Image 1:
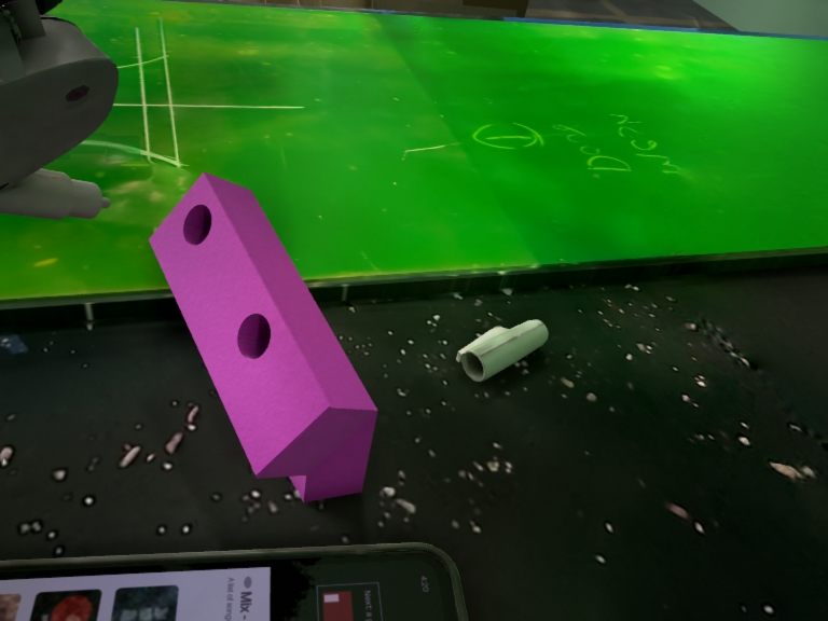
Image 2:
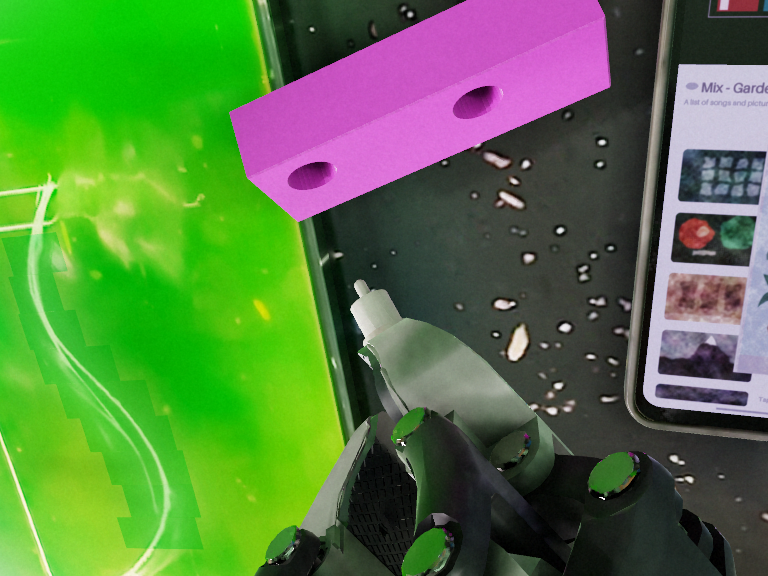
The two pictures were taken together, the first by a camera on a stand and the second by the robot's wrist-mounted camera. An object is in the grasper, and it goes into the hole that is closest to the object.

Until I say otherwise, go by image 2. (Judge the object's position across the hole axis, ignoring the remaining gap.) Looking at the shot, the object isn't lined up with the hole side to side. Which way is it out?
Right
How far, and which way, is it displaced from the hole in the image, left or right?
3 mm right
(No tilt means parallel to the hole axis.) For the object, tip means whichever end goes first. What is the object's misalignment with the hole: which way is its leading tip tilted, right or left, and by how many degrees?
Left, 10 degrees
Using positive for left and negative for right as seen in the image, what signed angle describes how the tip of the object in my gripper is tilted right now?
10°
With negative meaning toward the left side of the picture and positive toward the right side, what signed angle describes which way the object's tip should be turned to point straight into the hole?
+10°
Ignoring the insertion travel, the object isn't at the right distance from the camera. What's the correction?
Move it farther from the camera.
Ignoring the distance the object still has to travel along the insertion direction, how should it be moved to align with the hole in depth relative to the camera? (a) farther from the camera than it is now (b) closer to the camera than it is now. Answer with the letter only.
a
